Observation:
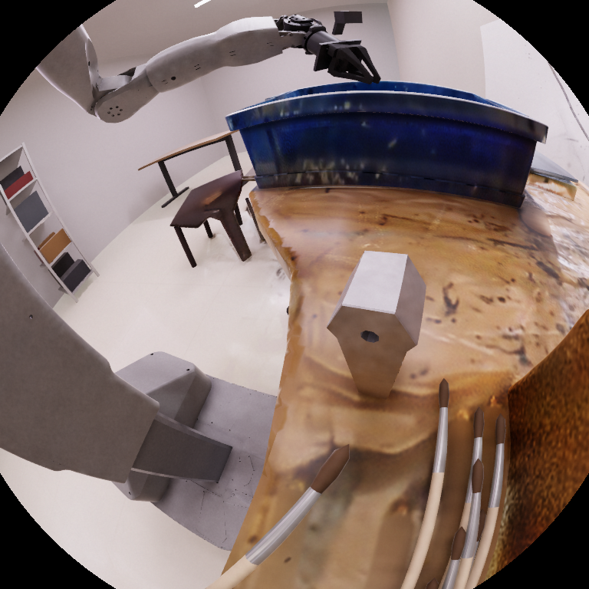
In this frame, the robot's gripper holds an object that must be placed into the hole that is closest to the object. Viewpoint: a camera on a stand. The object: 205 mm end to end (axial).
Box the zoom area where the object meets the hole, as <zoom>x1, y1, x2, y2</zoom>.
<zoom>260, 290, 490, 520</zoom>
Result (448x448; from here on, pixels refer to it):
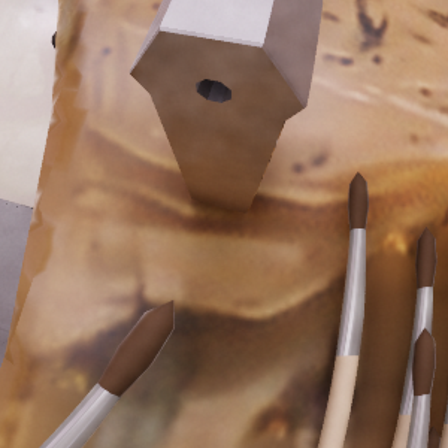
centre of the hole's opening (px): [213, 91]
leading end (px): [173, 299]
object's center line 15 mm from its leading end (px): [121, 374]
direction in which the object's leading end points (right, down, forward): [0.56, -0.72, 0.41]
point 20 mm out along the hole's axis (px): [175, 193]
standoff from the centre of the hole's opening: 34.6 mm
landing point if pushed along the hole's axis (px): [238, 124]
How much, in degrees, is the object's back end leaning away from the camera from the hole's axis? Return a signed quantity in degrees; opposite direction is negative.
6
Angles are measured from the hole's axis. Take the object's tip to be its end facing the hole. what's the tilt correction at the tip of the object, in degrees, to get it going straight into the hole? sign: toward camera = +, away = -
-6°
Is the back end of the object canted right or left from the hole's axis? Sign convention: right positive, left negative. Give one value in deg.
-9
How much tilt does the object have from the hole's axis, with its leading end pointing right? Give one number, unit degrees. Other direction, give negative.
9
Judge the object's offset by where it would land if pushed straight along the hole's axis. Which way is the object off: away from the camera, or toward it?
away
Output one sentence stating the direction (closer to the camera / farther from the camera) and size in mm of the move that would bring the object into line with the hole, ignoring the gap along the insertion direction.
Move it 8.5 mm closer to the camera.
